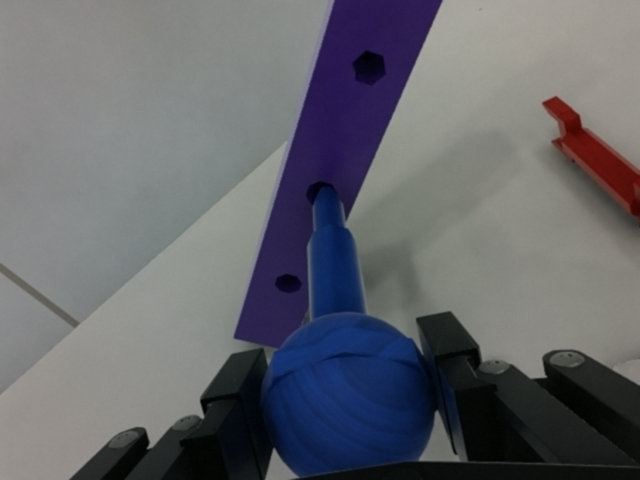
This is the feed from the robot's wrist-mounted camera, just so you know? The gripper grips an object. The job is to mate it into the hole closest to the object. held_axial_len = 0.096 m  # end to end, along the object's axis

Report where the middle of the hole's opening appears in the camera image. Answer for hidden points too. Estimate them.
[321, 194]
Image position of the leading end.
[326, 191]
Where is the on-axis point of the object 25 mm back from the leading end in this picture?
[330, 236]
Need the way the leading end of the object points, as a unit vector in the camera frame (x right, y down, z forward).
[-0.04, -0.60, 0.80]
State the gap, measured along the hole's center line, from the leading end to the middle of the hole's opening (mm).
4.4 mm
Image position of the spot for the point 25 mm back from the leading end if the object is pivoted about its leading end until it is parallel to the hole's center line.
[323, 238]
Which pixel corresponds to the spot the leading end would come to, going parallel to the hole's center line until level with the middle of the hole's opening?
[326, 184]
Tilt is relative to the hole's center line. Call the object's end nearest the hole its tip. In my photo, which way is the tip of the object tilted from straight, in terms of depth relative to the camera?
Away from the camera
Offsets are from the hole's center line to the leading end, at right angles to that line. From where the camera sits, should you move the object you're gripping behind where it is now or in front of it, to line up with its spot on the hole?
Behind
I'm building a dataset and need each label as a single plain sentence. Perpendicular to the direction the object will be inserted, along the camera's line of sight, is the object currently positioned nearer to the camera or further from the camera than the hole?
It is positioned nearer to the camera.
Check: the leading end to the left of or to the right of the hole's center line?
Right
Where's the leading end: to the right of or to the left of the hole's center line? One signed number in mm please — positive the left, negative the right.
-1.4
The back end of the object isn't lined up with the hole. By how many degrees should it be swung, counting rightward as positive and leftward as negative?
-5°
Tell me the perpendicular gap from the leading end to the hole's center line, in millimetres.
4.6 mm
